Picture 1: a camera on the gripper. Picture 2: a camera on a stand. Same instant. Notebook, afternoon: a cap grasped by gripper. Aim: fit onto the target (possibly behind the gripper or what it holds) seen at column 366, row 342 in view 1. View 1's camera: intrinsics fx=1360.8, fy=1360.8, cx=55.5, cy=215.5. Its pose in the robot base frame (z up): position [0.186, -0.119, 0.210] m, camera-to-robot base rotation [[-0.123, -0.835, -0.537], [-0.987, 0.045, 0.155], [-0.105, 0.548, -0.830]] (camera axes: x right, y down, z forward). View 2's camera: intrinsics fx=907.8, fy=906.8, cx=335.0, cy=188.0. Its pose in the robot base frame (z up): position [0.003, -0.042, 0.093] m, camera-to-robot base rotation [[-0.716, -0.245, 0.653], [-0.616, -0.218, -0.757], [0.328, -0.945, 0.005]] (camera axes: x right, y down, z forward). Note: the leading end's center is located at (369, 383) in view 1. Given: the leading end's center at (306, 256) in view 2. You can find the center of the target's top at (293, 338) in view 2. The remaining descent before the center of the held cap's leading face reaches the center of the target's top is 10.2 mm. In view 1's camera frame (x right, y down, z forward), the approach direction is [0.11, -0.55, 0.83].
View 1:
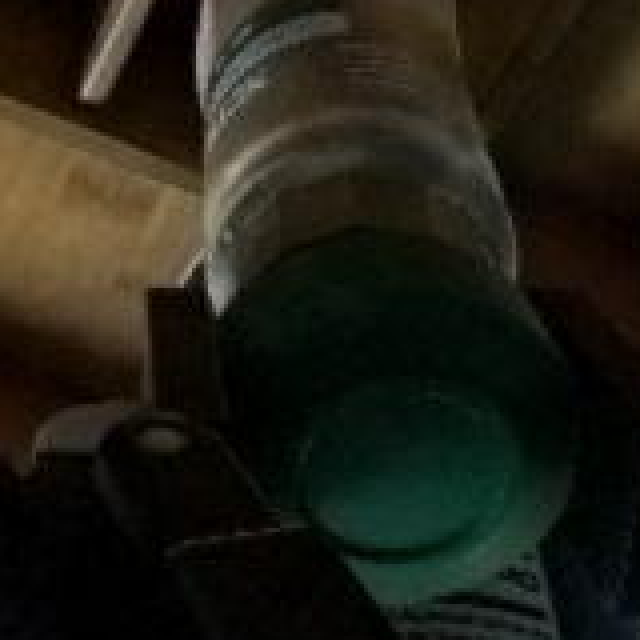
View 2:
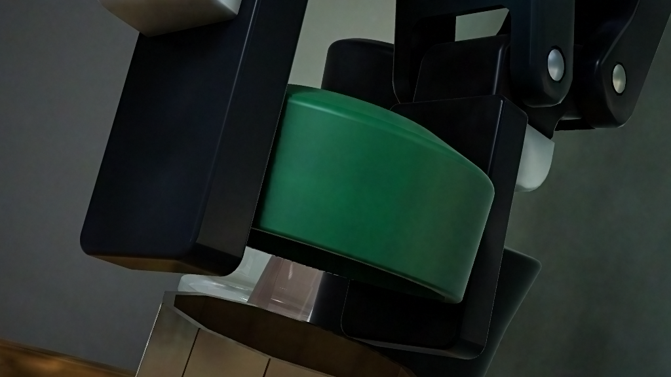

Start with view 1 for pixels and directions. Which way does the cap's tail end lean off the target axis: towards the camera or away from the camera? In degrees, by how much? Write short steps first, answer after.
Leading end at (369, 383)
10 mm back along its center line: (384, 432)
If it were straight, that would be at (376, 441)
The difference has a component of 7.2 px towards the camera
At about 6.69 px/mm, that's 7.2 / 6.69 = 1.1 mm
Its tail end leans asin(1.1 / 10) = 6° that way, so its leading end points away from the camera
Answer: 6 degrees towards
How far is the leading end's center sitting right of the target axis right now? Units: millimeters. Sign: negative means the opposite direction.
-0.3
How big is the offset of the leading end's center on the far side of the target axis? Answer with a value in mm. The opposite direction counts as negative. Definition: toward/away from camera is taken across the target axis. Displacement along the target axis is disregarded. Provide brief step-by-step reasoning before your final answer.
View 1: leading end at (369, 383), target at (366, 342)
View 2: leading end at (306, 256), target at (293, 338)
Let g be the gap along the axis, d the offset away from view 1's camera, and s the offset to the right in view 1
s ≈ -0.3 mm
In view 1 it looks 4.8 mm out along the axis: 0.63 g + 0.78 d = 4.8
In view 2 it looks 10.2 mm out along the axis: 0.99 g - 0.09 d + 0.14 s = 10.2
Solving: g = 10.2 mm, d = -2.1 mm
Answer: -2.1
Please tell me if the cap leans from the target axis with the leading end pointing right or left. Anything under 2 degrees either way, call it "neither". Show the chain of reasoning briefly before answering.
Leading end at (369, 383)
10 mm back along its center line: (384, 432)
If it were straight, that would be at (376, 441)
The difference has a component of 9.2 px right
At about 9.16 px/mm, that's 9.2 / 9.16 = 1.0 mm
Its tail end leans asin(1.0 / 10) = 6° that way, so its leading end points left
Answer: left
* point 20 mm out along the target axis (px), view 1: (381, 452)
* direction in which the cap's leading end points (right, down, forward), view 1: [0.03, -0.44, 0.90]
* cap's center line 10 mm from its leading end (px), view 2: (329, 183)
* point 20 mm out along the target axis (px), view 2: (345, 189)
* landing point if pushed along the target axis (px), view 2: (280, 332)
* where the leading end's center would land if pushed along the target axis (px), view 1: (361, 330)
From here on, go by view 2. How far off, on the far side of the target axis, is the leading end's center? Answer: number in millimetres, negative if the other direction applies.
0.9
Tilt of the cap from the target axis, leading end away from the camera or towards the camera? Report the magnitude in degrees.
8 degrees towards
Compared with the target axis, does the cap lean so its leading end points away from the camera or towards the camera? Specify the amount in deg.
8 degrees towards
